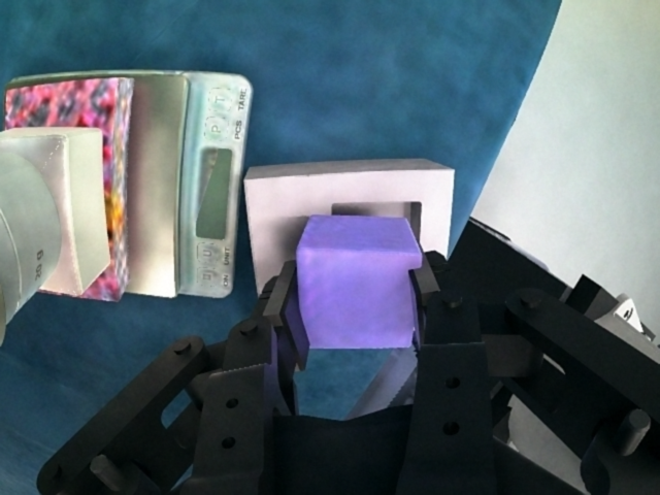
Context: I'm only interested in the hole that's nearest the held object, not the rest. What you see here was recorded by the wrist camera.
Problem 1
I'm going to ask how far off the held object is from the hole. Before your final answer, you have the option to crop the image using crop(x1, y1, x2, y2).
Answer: crop(240, 120, 450, 330)
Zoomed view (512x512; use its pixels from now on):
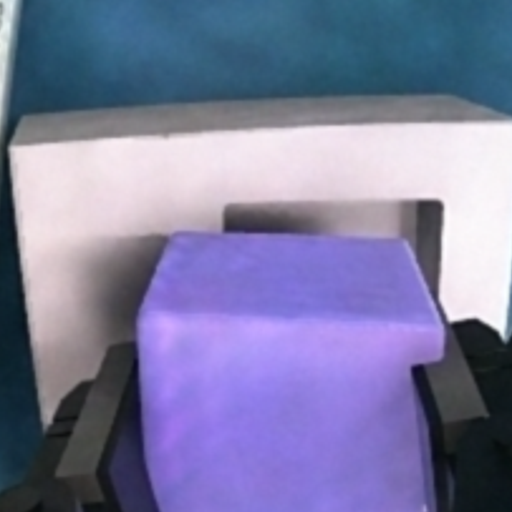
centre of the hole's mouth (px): (335,302)
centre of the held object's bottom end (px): (288,334)
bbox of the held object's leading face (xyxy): [166, 229, 410, 428]
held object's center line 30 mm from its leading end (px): (290,430)
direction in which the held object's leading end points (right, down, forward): [0.07, -0.40, 0.92]
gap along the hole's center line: 5.9 mm
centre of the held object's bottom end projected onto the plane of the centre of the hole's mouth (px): (280,319)
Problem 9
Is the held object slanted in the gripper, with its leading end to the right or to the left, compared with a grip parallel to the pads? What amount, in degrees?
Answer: 0 degrees
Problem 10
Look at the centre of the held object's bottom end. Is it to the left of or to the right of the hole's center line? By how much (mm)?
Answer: left, 9.5 mm
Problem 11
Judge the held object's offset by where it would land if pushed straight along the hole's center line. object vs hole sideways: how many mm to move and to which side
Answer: 9.5 mm, right
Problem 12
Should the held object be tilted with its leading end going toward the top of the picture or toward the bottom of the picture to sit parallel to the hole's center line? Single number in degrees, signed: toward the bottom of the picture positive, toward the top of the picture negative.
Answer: 1
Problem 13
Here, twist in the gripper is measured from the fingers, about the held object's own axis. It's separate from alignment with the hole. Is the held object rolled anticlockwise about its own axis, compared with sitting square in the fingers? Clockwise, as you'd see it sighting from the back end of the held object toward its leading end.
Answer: no
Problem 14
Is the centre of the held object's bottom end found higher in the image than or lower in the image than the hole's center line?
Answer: lower
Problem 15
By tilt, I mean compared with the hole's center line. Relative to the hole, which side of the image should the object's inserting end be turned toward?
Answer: Left
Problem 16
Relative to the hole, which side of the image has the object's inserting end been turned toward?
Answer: Right
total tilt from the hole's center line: 13 degrees
